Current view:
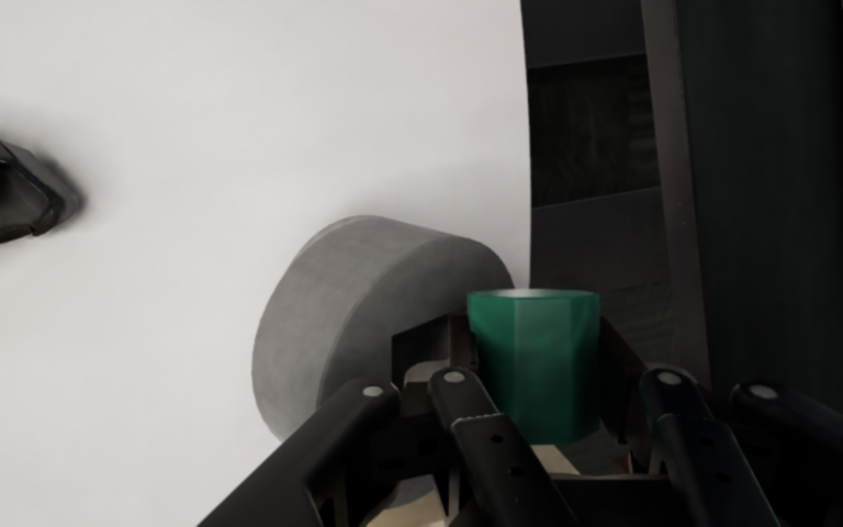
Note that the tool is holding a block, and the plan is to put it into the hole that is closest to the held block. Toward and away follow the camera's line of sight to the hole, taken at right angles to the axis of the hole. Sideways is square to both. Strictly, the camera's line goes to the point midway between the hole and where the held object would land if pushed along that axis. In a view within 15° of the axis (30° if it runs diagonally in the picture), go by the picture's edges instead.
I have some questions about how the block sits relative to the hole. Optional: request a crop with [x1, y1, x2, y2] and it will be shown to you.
[260, 137, 650, 527]
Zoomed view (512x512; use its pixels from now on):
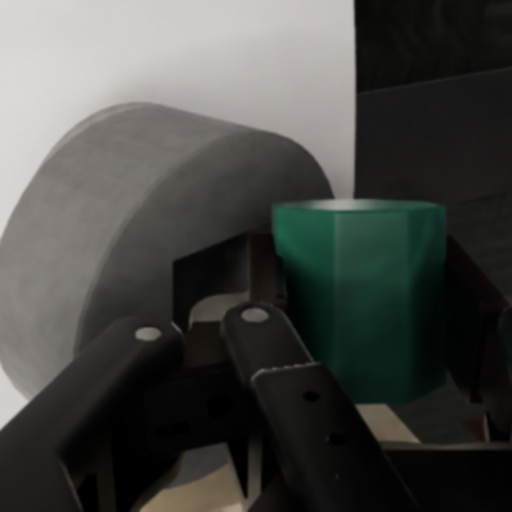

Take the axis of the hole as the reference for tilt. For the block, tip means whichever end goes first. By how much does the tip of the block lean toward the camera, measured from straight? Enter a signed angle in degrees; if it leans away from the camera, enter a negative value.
-6°

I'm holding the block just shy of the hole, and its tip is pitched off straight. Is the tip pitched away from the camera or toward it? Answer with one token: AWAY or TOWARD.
AWAY

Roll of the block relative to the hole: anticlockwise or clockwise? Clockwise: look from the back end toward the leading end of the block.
clockwise

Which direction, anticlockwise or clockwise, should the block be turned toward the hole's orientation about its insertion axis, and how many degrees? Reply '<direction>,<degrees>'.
anticlockwise,12

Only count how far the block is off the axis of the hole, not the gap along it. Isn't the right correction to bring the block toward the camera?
Yes

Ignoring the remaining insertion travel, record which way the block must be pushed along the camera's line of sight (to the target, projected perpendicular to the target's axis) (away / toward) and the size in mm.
Toward, 4 mm

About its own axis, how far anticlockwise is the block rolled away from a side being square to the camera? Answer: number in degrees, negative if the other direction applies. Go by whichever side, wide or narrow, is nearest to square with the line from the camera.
12

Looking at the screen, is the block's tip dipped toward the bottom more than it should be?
Yes

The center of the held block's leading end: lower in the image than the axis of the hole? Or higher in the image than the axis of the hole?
higher

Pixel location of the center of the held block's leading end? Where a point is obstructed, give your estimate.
(291, 281)

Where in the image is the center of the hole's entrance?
(231, 312)

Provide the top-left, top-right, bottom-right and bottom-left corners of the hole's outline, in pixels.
(171, 260), (285, 216), (279, 355), (173, 417)

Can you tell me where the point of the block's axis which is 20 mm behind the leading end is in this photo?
(360, 291)

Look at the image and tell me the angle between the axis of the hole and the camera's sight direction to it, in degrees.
53

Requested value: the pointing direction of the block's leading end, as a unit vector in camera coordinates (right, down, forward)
[-0.69, 0.01, 0.72]

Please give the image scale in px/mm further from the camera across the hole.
2.4

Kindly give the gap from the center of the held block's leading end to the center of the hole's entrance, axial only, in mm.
10

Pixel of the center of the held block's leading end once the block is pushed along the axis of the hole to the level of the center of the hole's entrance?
(262, 268)

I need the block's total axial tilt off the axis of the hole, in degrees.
13
